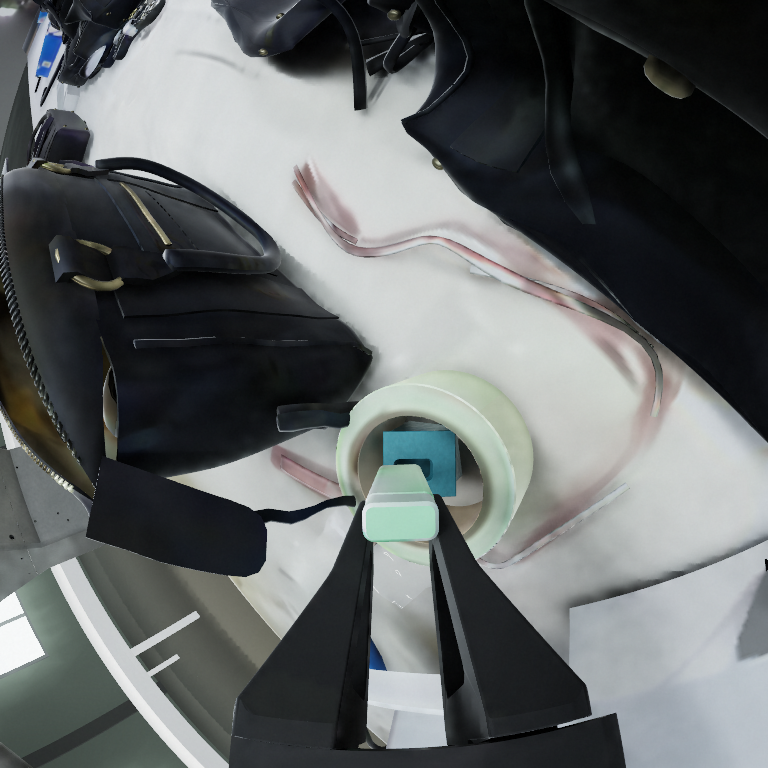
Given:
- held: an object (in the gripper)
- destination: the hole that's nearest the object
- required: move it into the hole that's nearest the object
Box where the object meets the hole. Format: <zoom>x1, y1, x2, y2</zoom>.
<zoom>340, 420, 460, 540</zoom>
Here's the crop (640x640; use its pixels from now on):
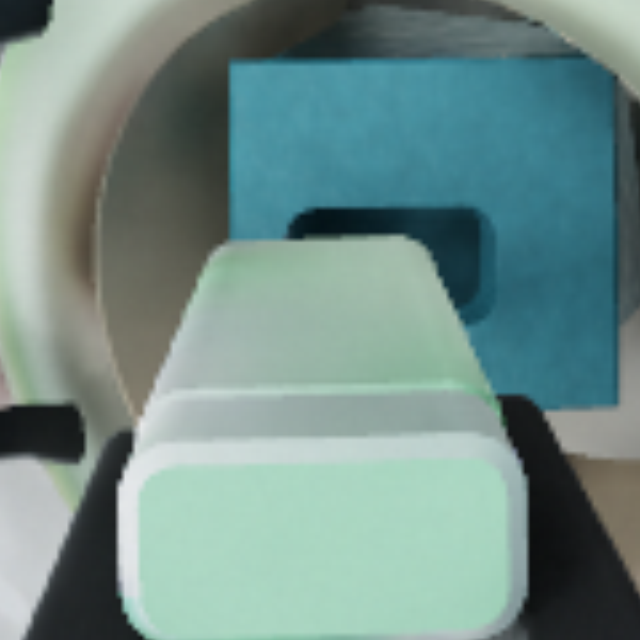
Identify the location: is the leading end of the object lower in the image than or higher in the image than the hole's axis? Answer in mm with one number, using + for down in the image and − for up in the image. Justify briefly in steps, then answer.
Leading end at [319, 299], hole at [390, 267]
Gap along the axis ≈ 21.0 mm
Pushed straight in, it lands at [321, 284]
Its miss has a component of 16.3 px down in the image
Scale that way ≈ 10.05 px/mm
Offset = 16.3 / 10.05 = 1.6 mm
Final answer: 1.6
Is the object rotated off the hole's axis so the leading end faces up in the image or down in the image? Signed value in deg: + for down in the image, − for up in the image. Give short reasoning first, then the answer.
Leading end at [319, 299]
50 mm back along its center line: [321, 405]
If it were straight, that would be at [312, 354]
The difference has a component of 51.4 px down in the image
At about 15.13 px/mm, that's 51.4 / 15.13 = 3.4 mm
Its back end leans asin(3.4 / 50) = 4° that way, so its leading end points up in the image
Final answer: -4
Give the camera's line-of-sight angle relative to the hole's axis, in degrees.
4 deg
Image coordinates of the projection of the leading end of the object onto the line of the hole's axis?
[396, 280]
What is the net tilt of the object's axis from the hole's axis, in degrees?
4 deg
